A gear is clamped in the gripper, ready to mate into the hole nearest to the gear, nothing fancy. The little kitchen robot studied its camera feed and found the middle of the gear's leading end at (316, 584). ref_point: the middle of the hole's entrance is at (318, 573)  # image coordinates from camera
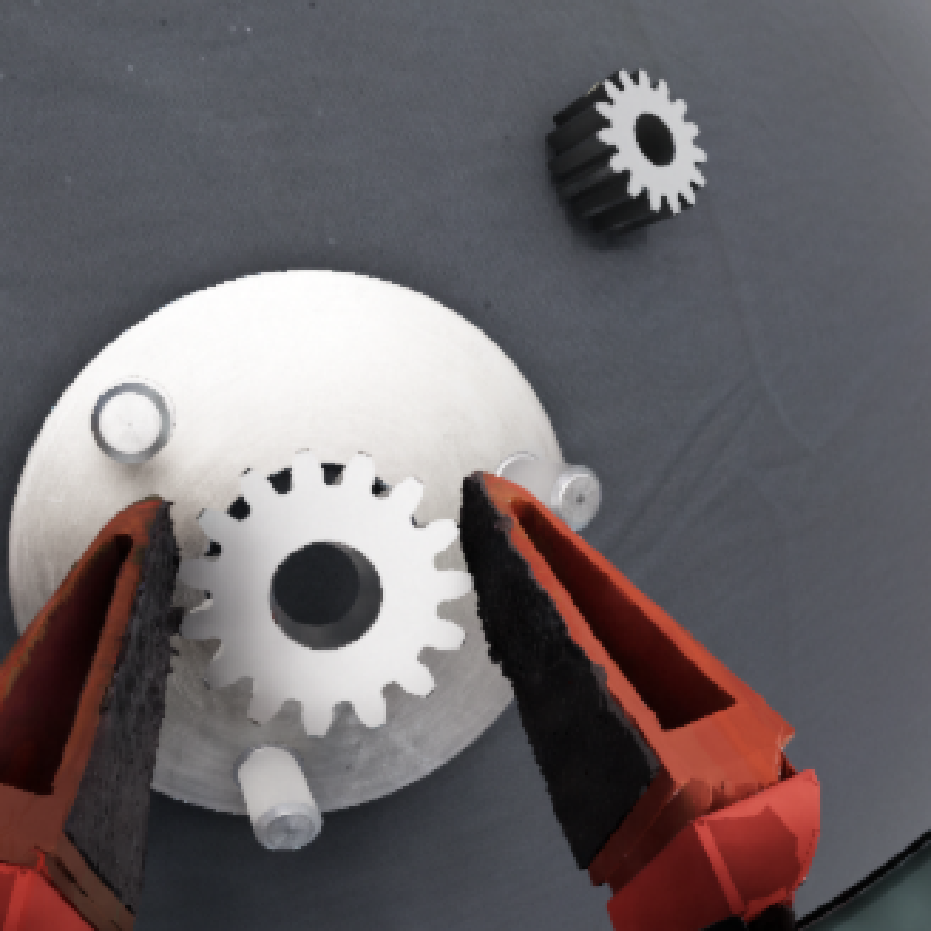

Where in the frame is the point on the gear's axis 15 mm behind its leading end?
(321, 590)

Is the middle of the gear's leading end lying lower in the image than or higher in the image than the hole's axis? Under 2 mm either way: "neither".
higher

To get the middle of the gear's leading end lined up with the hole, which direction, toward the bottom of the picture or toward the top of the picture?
down

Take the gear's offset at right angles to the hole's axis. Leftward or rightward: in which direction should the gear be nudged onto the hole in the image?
Rightward

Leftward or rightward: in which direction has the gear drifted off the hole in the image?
Leftward

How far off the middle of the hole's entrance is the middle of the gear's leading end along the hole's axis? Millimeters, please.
30.2 mm

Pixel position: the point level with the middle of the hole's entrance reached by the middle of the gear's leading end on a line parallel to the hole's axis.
(283, 545)

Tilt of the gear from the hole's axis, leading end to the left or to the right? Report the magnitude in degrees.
11 degrees right

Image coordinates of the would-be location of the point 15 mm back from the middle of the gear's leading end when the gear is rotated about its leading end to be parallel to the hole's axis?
(339, 611)

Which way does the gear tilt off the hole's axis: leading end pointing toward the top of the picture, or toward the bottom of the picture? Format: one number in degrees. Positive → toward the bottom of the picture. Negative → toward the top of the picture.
14

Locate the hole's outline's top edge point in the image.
(319, 463)
